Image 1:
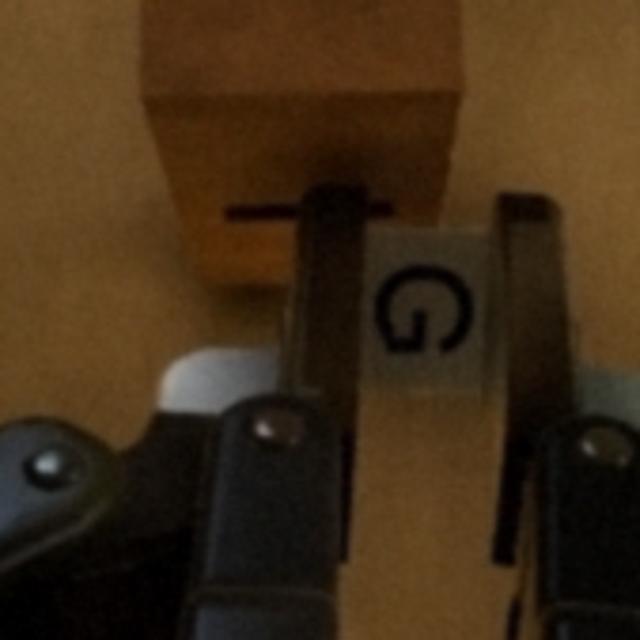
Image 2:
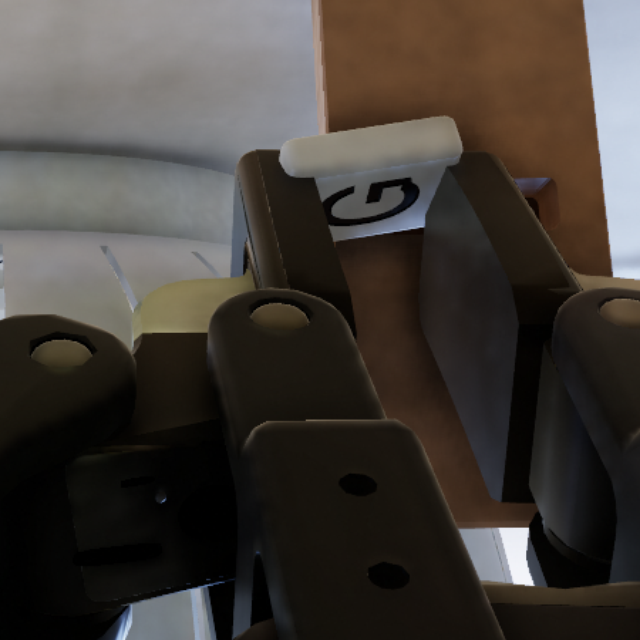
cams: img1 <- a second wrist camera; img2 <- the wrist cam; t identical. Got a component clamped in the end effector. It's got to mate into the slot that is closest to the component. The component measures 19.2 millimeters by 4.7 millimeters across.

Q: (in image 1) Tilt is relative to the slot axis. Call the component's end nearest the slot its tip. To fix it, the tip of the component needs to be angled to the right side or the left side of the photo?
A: It needs to be angled to the left side.
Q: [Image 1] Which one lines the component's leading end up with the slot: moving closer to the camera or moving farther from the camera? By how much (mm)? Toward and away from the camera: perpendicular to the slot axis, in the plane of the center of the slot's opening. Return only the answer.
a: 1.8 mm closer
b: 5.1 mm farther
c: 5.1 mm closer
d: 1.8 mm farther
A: d
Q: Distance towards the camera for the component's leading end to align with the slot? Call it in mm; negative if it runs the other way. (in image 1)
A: -1.8
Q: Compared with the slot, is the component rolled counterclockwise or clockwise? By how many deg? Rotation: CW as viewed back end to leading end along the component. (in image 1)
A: 9° counterclockwise
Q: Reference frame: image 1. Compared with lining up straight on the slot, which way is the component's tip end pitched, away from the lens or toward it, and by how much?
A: Toward the lens, 15°
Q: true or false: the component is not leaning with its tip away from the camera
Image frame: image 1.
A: true
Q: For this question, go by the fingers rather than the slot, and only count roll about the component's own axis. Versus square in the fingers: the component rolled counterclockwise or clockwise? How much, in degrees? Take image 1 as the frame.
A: 9° counterclockwise
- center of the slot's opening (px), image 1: (309, 212)
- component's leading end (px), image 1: (428, 227)
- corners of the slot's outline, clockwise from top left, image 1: (219, 206), (396, 201), (395, 217), (223, 222)
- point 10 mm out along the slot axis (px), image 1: (310, 293)
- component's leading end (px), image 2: (352, 222)
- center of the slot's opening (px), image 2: (469, 206)
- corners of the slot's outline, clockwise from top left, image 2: (379, 183), (556, 177), (561, 230), (382, 235)
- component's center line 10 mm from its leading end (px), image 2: (363, 183)
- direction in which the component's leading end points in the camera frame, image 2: [0.01, 0.52, 0.85]
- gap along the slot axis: 3.0 mm
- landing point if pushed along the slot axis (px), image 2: (350, 227)
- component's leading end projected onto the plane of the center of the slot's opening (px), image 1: (427, 203)
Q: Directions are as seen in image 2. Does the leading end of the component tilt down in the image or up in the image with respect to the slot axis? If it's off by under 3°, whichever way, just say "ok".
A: down
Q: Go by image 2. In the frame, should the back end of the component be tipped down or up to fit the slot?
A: down
